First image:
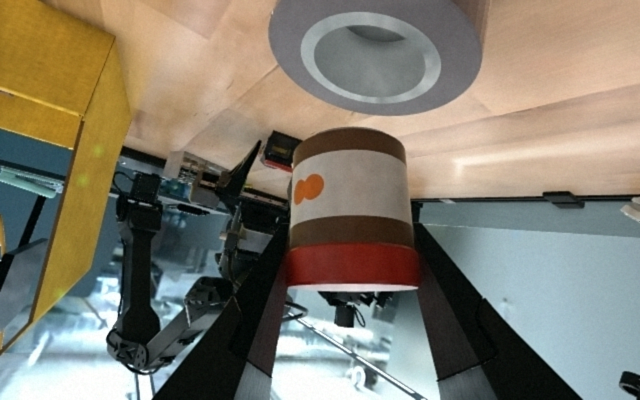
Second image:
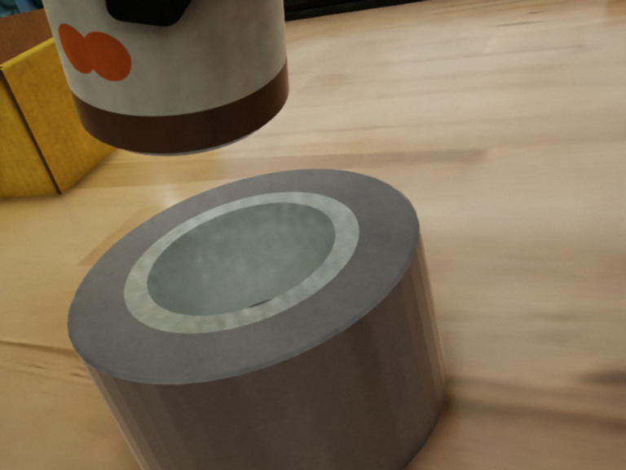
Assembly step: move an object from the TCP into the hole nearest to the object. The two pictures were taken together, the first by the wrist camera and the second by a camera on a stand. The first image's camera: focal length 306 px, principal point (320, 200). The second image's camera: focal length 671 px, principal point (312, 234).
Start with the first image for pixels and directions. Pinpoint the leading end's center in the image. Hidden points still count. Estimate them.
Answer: (348, 154)
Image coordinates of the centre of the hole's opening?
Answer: (367, 67)
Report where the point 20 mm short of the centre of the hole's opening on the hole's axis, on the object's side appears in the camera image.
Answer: (357, 110)
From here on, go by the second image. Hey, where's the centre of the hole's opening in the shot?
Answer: (240, 252)
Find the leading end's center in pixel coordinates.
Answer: (186, 101)
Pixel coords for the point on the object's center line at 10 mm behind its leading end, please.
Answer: (178, 58)
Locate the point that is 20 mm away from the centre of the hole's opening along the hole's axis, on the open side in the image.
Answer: (214, 180)
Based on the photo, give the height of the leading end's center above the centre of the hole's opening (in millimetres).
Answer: 39.3 mm
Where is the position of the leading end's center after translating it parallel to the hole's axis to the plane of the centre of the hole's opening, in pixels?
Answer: (240, 253)
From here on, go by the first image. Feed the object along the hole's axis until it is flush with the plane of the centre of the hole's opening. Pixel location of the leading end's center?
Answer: (368, 67)
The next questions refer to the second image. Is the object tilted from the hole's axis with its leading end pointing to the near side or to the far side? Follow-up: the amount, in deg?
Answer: far side, 14°
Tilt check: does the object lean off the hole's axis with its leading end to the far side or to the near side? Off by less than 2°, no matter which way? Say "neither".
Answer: far side
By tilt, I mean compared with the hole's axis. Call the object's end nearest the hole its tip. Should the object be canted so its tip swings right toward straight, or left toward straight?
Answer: Right
